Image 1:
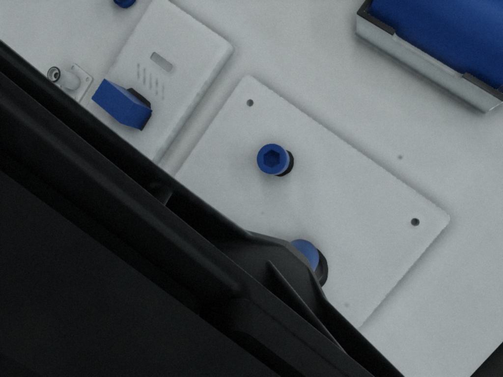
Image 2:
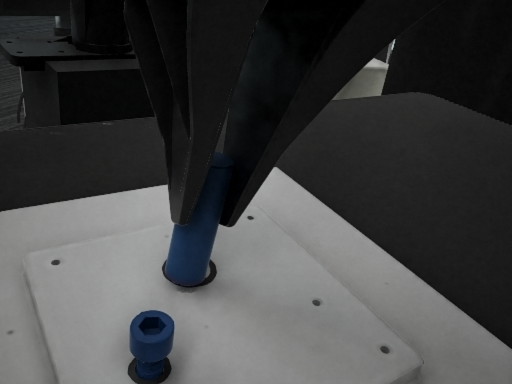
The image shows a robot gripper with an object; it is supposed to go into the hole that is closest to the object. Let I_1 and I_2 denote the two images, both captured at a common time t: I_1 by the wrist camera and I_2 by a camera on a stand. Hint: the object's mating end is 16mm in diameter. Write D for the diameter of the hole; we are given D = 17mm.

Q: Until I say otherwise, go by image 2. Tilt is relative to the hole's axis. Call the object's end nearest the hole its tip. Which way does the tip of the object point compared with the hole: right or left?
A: Left

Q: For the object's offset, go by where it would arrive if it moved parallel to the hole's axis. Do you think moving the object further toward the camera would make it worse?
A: Yes

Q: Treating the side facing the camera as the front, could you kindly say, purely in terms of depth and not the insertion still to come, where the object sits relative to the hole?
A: In front of it

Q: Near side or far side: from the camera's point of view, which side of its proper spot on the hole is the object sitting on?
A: Near side

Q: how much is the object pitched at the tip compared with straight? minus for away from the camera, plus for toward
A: +5°

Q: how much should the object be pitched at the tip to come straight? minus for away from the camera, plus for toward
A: -5°

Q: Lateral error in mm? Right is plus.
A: -2 mm

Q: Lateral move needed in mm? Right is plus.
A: 2 mm
